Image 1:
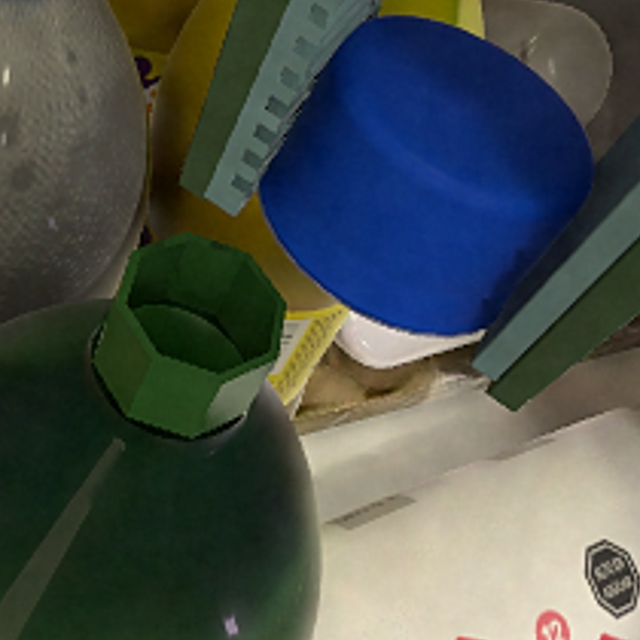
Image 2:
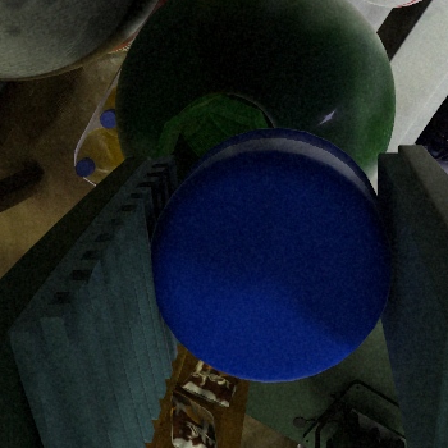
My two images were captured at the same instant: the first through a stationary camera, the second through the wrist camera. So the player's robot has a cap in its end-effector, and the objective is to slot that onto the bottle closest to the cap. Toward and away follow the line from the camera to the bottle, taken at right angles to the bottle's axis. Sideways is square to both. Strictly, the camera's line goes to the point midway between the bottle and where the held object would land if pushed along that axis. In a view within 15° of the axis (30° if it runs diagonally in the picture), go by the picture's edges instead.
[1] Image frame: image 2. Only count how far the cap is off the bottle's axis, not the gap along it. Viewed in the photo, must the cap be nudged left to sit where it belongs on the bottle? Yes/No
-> Yes
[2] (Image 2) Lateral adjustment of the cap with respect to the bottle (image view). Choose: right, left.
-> Left
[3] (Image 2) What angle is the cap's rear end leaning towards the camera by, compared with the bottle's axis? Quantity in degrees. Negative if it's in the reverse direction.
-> 5
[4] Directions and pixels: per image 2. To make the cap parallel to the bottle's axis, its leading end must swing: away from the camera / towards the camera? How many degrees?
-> Towards, 5 degrees
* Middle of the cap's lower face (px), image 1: (388, 221)
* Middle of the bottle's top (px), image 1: (203, 303)
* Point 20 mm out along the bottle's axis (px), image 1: (247, 213)
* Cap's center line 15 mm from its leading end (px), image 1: (454, 125)
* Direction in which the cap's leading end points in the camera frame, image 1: [-0.33, 0.69, 0.64]
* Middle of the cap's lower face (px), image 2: (275, 235)
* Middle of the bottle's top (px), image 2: (210, 166)
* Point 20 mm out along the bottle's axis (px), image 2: (190, 193)
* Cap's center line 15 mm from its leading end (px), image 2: (269, 268)
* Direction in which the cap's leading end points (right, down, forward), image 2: [-0.03, -0.39, 0.92]
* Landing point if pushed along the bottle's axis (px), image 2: (287, 176)
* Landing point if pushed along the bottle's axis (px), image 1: (286, 381)
